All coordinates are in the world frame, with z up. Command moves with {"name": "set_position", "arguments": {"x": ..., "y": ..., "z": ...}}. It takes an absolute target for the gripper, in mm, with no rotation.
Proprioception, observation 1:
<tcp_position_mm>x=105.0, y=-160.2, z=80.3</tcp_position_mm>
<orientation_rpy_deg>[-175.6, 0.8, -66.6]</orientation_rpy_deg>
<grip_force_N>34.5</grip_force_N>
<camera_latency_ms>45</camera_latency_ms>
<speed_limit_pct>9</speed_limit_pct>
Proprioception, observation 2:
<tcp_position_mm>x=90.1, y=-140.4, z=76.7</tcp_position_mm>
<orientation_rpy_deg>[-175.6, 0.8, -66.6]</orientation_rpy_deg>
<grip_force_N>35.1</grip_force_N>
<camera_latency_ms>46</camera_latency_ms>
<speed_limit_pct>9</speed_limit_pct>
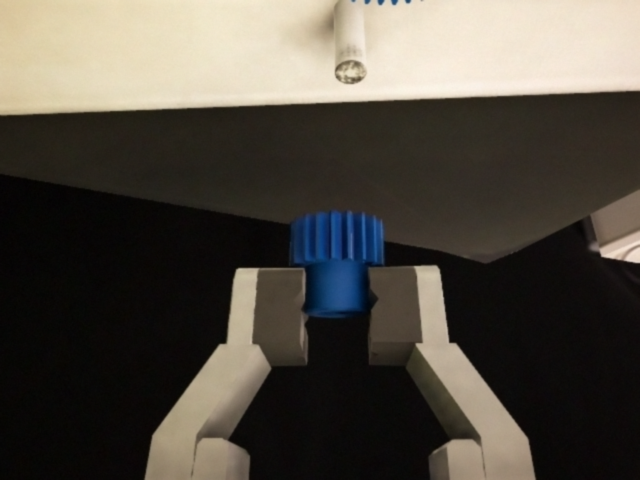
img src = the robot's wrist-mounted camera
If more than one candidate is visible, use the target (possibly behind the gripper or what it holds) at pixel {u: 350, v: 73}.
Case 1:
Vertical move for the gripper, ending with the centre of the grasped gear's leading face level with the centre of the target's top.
{"name": "set_position", "arguments": {"x": 90.1, "y": -140.4, "z": 42.0}}
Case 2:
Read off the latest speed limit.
9%
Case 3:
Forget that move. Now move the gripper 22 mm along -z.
{"name": "set_position", "arguments": {"x": 90.1, "y": -140.4, "z": 54.7}}
